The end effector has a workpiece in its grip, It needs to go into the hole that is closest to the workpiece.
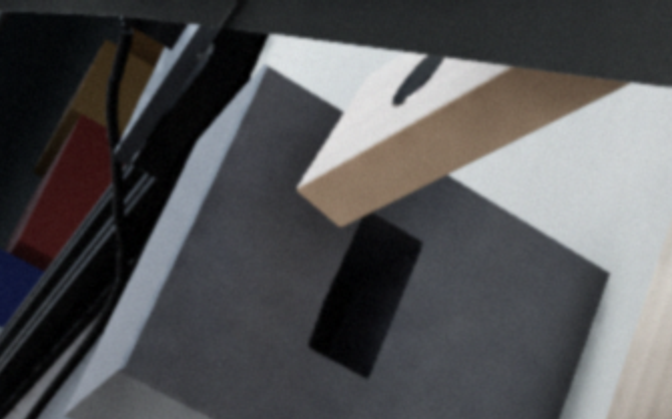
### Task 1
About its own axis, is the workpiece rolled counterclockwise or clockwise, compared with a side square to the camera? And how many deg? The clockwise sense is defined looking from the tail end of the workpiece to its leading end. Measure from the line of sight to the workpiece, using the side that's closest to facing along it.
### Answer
23 degrees counterclockwise

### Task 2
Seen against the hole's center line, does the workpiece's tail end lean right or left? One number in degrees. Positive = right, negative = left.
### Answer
7

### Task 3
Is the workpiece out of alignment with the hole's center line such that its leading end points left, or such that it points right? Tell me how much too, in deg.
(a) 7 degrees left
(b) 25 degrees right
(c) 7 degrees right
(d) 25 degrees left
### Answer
a

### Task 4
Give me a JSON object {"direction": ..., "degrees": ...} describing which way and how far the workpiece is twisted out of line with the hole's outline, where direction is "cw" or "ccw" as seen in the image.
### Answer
{"direction": "cw", "degrees": 8}

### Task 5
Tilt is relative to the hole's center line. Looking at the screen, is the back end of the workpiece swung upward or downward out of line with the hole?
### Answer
downward

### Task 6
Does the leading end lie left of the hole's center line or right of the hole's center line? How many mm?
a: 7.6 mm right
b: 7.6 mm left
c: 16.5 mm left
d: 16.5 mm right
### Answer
b

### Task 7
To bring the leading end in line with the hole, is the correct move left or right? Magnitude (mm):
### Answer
7.6 mm right

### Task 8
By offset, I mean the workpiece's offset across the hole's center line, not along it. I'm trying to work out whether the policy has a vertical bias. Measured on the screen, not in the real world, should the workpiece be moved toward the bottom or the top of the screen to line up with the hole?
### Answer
Bottom

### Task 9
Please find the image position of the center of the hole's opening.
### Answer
(366, 292)

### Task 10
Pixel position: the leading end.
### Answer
(353, 151)

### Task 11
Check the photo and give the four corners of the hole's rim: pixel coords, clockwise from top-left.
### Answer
(364, 207), (424, 242), (368, 379), (305, 345)

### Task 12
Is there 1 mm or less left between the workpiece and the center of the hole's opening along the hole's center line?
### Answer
No

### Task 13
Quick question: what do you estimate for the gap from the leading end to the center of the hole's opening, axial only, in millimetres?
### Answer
13.5

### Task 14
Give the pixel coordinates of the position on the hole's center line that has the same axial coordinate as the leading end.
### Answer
(416, 260)

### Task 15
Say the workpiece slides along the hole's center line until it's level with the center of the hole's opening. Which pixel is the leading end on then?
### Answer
(307, 191)
